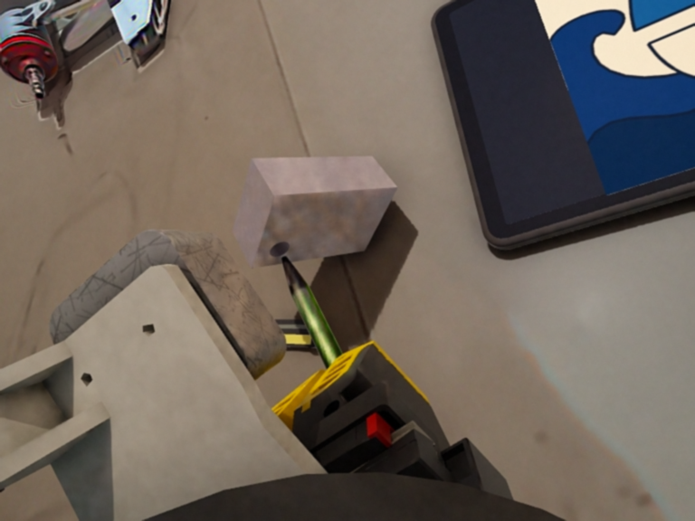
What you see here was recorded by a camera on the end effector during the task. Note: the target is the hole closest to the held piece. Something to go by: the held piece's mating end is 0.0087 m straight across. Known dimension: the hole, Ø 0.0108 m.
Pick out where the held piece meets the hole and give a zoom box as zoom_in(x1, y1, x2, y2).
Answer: zoom_in(240, 220, 340, 320)
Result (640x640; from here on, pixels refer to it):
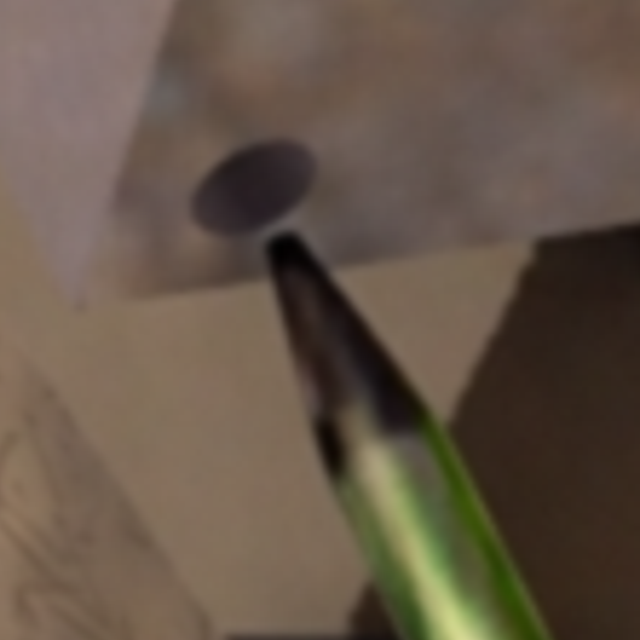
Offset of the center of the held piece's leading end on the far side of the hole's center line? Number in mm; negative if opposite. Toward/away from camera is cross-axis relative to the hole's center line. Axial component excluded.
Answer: 0
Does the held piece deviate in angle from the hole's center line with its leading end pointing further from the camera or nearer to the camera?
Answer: Nearer
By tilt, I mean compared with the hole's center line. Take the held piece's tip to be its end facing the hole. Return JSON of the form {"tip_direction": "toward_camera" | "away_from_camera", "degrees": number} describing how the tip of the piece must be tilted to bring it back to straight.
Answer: {"tip_direction": "away_from_camera", "degrees": 3.0}
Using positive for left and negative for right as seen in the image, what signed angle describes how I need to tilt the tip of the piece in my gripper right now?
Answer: 2.7°
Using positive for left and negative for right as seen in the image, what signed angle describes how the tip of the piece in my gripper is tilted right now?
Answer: -2.7°
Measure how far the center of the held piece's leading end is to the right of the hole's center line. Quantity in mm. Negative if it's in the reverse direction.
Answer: 0
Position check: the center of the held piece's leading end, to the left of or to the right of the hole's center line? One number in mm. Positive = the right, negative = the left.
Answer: 0
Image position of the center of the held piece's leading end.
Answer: (276, 233)
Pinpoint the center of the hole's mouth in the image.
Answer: (254, 188)
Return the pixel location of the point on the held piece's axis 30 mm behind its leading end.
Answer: (429, 542)
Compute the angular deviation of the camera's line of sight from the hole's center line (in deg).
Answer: 54.4 degrees
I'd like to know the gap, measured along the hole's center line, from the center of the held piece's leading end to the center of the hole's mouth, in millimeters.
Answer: 5 mm
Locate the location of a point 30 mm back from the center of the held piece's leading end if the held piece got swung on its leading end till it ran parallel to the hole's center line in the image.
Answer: (441, 524)
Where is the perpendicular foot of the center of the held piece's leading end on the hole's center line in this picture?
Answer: (278, 230)
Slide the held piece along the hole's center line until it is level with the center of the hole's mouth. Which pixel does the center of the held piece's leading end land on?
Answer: (253, 191)
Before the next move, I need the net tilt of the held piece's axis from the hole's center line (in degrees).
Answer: 4.1 degrees
